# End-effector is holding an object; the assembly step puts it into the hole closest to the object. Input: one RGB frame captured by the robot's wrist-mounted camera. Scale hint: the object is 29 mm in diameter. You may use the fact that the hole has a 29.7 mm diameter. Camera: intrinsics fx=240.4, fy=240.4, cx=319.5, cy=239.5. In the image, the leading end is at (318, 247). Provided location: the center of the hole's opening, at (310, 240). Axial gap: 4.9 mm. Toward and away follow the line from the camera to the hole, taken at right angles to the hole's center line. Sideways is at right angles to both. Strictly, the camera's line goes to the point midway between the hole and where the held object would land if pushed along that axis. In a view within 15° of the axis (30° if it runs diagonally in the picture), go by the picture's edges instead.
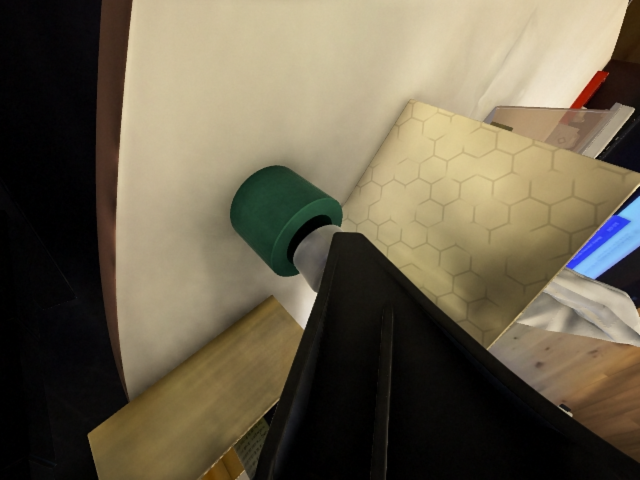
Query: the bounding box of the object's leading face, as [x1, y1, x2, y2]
[292, 224, 341, 269]

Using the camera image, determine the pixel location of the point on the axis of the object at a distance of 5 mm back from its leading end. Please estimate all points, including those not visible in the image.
(324, 254)

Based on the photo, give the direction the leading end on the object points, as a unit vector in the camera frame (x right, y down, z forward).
[-0.56, -0.63, 0.54]

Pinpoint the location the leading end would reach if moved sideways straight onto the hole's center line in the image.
(317, 246)

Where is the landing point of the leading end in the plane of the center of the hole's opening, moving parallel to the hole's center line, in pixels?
(311, 242)

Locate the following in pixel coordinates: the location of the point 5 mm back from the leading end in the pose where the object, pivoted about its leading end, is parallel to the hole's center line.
(325, 253)

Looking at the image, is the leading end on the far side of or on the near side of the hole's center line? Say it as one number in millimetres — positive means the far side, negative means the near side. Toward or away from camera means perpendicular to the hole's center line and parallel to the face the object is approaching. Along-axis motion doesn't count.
2

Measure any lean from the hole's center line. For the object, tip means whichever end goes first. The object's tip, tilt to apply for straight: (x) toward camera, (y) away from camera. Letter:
x

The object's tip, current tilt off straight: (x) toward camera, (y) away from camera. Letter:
y

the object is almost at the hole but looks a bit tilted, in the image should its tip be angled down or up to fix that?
its tip should be angled down.

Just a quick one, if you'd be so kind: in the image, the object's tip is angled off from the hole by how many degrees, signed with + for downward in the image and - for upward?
-8°
